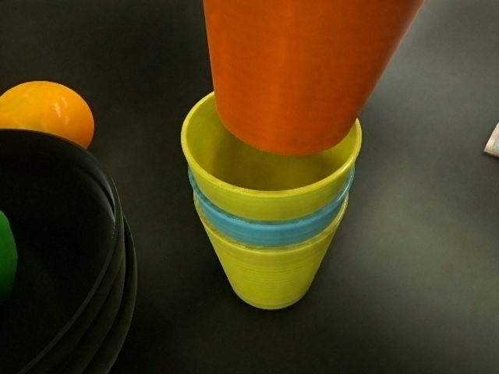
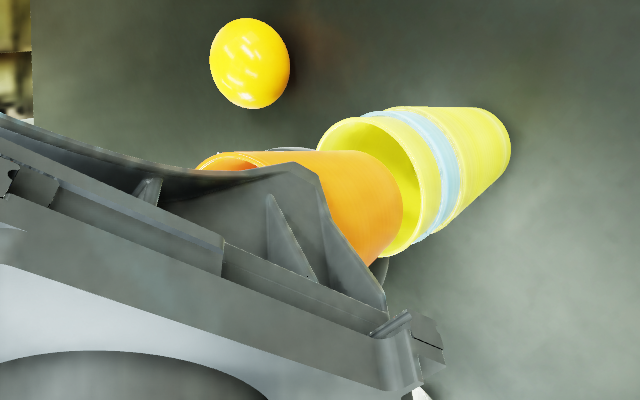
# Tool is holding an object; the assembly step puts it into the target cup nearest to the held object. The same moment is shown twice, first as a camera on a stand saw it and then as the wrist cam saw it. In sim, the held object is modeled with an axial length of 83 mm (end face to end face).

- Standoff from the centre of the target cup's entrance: 12 mm
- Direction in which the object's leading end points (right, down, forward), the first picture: [-0.10, 0.68, 0.73]
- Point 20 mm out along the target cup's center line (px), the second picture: [338, 199]
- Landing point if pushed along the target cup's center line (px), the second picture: [372, 196]
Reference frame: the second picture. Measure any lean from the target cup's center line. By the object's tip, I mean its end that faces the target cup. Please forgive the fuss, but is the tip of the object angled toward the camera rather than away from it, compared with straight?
No
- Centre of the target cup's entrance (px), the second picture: [363, 189]
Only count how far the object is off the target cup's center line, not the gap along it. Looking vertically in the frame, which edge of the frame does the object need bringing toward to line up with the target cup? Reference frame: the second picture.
The top edge
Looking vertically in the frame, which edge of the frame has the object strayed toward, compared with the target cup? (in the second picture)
The bottom edge
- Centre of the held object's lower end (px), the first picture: [283, 111]
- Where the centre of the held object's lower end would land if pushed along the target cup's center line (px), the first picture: [282, 134]
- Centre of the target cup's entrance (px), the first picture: [270, 128]
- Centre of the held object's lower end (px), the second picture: [357, 202]
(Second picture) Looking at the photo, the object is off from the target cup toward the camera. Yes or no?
Yes
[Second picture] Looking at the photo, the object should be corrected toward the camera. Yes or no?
No
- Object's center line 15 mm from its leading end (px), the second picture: [341, 209]
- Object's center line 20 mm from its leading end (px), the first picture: [292, 67]
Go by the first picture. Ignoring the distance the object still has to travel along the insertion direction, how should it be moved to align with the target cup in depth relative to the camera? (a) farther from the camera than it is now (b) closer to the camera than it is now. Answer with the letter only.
a
